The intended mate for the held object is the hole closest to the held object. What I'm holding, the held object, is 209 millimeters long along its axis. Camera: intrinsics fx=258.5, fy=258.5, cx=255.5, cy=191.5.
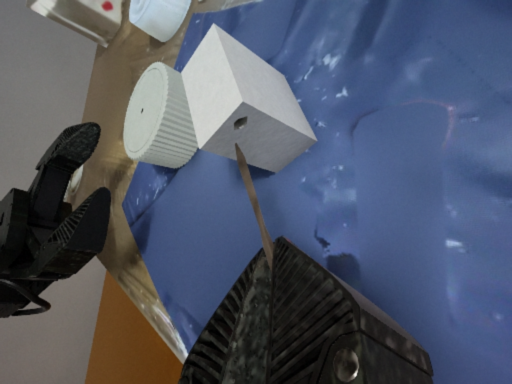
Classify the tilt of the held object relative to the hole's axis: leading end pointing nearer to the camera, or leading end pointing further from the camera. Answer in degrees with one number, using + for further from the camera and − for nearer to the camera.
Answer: 1

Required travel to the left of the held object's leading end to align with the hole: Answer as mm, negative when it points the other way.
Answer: -5.0

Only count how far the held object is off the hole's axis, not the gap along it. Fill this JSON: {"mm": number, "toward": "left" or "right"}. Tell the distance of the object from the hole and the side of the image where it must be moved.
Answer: {"mm": 5.0, "toward": "right"}

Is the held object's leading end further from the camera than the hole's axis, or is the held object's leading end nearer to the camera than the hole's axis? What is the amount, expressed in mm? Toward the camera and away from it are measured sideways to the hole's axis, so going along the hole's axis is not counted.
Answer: 6.9 mm further

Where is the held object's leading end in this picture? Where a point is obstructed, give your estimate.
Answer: (235, 143)

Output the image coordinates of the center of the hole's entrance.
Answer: (240, 123)

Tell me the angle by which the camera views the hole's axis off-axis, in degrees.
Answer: 48

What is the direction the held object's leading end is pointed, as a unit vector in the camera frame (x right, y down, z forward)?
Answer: [-0.28, -0.84, 0.47]

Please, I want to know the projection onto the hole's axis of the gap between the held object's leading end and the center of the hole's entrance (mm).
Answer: 4.4

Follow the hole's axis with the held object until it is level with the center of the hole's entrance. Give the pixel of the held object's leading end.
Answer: (233, 136)
